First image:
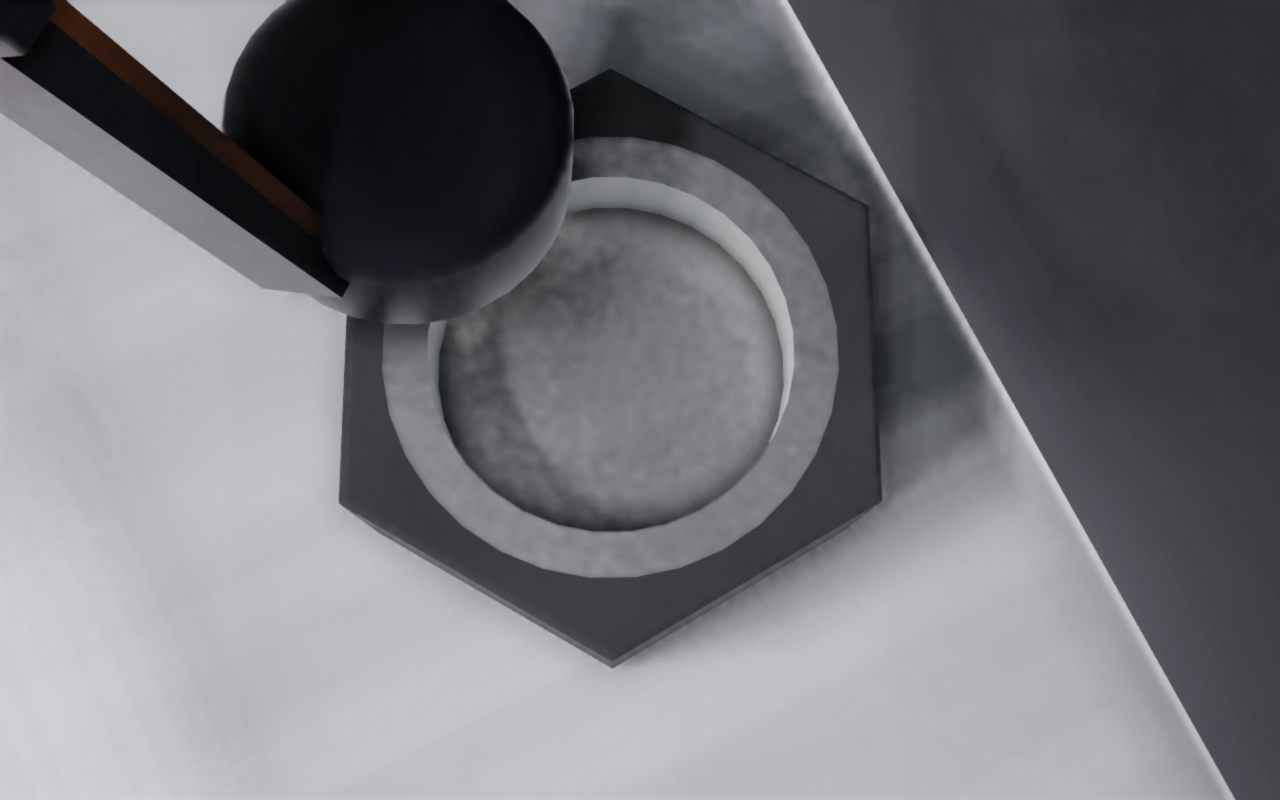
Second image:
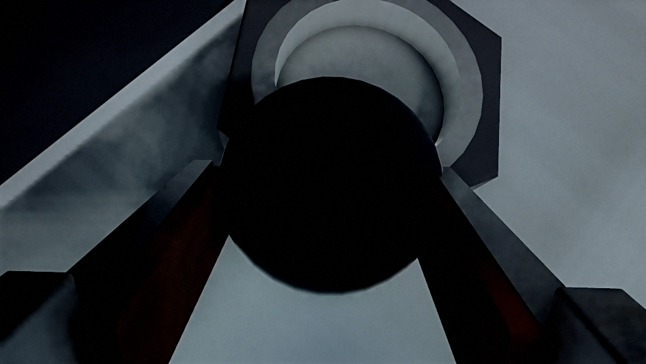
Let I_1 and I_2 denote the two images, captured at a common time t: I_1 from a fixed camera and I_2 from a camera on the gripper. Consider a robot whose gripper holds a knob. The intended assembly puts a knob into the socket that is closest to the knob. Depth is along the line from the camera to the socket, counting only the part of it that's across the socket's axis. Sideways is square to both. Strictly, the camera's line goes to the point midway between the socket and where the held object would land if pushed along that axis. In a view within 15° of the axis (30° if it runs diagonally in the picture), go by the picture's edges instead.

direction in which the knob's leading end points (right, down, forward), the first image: [-0.08, 0.30, 0.95]
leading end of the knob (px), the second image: (329, 199)
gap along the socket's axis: 4.3 mm
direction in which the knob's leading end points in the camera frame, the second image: [0.00, 0.29, 0.96]
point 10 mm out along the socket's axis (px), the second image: (378, 57)
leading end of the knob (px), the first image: (409, 177)

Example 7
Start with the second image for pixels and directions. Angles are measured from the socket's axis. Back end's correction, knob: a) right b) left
a

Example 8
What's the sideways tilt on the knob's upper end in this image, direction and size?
Left, 6°
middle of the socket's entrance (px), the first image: (611, 349)
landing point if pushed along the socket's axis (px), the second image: (327, 203)
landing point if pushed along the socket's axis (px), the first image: (414, 189)
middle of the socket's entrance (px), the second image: (369, 78)
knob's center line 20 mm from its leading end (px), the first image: (395, 102)

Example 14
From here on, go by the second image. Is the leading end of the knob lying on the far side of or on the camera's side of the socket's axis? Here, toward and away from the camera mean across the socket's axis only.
camera's side

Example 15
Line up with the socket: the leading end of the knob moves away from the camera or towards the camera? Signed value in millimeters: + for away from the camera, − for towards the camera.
35.7
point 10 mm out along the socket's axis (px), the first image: (610, 329)
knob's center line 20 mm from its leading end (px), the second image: (331, 171)

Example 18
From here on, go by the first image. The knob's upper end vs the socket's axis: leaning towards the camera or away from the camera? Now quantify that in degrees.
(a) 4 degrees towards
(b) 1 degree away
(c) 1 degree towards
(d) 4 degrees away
d

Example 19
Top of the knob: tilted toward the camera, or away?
Away
